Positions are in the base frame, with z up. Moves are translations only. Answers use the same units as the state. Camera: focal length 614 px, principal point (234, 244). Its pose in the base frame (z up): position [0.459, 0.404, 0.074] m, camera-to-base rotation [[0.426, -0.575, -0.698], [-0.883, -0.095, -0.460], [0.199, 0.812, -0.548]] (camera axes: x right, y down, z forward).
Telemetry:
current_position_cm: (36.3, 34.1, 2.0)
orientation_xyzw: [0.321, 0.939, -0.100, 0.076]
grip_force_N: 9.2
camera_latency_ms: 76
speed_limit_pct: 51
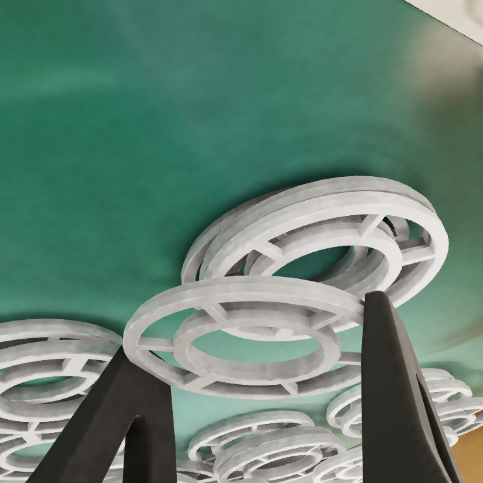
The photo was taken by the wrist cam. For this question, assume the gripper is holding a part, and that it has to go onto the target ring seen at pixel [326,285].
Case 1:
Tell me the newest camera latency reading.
76 ms

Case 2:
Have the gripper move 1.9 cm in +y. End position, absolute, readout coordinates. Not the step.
(36.3, 36.0, 2.0)
